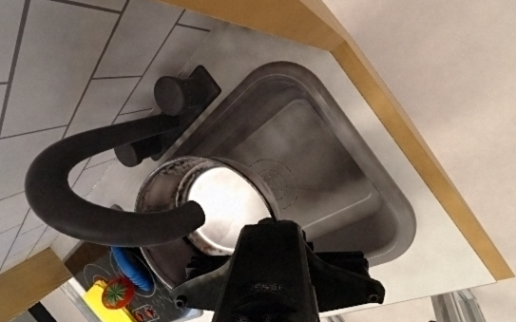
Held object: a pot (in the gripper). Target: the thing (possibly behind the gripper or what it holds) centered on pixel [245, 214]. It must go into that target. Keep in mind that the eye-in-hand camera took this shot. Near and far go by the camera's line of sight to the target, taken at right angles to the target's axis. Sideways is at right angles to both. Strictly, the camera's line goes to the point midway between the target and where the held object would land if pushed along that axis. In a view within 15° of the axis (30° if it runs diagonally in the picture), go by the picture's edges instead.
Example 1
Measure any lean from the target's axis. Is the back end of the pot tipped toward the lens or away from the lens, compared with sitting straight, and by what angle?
Toward the lens, 12°

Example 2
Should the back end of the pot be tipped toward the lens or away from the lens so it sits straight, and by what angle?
Away from the lens, 12°

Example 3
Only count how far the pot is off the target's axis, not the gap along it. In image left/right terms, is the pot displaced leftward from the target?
Yes
